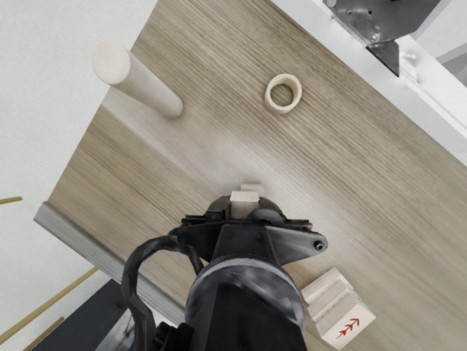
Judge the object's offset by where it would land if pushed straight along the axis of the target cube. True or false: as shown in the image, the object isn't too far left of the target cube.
False
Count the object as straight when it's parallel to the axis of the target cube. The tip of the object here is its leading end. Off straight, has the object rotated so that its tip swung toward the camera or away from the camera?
Toward the camera
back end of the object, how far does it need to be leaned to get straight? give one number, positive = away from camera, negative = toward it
-5°
